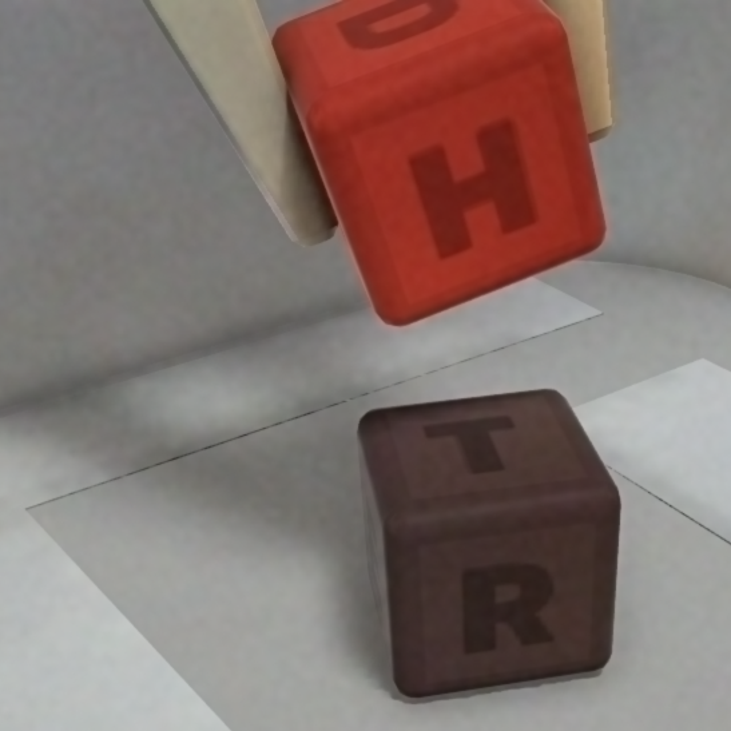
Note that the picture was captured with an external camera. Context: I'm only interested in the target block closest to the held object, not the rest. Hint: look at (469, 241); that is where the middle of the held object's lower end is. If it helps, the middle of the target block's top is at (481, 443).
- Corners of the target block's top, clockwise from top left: (359, 405), (558, 382), (619, 487), (390, 517)
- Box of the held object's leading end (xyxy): [345, 157, 611, 339]
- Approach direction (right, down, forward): [0.03, 0.83, 0.56]
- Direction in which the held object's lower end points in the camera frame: [0.26, 0.69, 0.67]
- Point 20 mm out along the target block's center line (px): (479, 319)
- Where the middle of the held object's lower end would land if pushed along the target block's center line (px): (472, 388)
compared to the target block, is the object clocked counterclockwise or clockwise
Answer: counterclockwise
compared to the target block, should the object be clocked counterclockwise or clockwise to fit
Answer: clockwise
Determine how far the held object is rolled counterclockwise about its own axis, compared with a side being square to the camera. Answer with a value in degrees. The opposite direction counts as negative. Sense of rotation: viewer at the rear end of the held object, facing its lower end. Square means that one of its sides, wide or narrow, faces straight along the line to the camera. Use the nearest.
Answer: +7
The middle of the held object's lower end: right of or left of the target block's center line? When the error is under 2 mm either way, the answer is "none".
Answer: none
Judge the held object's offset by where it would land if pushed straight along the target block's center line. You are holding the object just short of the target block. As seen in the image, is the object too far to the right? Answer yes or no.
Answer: No
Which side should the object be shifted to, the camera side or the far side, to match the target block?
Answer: The camera side, 17 mm.
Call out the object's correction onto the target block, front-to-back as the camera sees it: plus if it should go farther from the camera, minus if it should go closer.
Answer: -17 mm
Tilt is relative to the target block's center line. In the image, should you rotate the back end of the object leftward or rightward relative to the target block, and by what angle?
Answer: Rightward, 13°
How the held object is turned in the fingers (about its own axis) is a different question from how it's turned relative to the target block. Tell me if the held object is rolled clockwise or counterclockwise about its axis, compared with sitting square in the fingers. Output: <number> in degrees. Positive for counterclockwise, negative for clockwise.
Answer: +2
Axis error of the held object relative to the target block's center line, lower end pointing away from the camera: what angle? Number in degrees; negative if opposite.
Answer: +10
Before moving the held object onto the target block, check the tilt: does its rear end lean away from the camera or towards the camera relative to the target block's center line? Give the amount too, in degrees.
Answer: Towards, 10 deg
